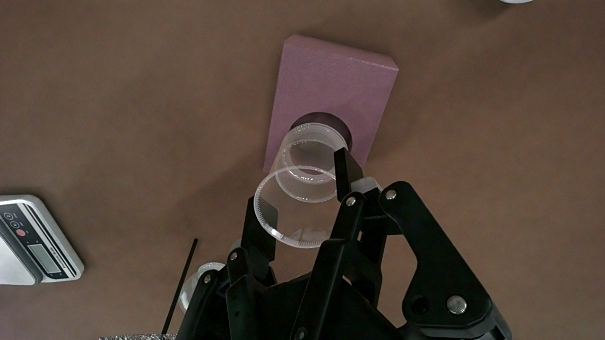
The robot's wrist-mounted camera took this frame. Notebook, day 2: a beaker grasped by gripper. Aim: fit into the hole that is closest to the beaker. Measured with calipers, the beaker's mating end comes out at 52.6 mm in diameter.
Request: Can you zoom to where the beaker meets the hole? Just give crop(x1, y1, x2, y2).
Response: crop(220, 80, 410, 270)
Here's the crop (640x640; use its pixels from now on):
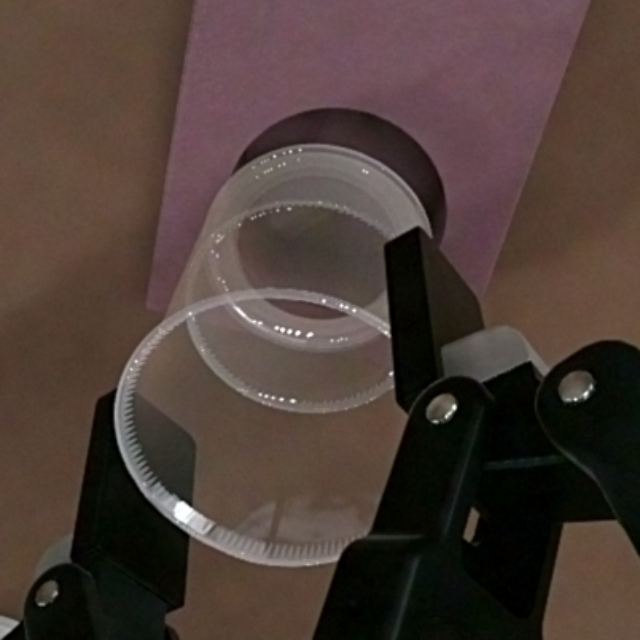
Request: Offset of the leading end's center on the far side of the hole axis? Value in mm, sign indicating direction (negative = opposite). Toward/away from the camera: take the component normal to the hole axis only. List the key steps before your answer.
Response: Leading end at (317, 247), hole at (334, 213)
Gap along the axis ≈ 15.1 mm
Pushed straight in, it lands at (324, 219)
Its miss has a component of 7.9 px further from the camera
Scale that way ≈ 3.73 px/mm
Offset = 7.9 / 3.73 = 2.1 mm
Final answer: 2.1
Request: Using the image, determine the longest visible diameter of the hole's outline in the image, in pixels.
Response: 220
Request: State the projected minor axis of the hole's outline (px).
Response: 199
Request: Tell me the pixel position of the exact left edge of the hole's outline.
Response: (227, 190)
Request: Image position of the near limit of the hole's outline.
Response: (357, 109)
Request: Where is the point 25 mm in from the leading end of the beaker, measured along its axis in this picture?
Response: (307, 301)
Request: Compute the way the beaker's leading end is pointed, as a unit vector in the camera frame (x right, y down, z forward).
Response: [0.12, -0.51, 0.85]
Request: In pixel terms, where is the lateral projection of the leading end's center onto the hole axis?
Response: (329, 241)
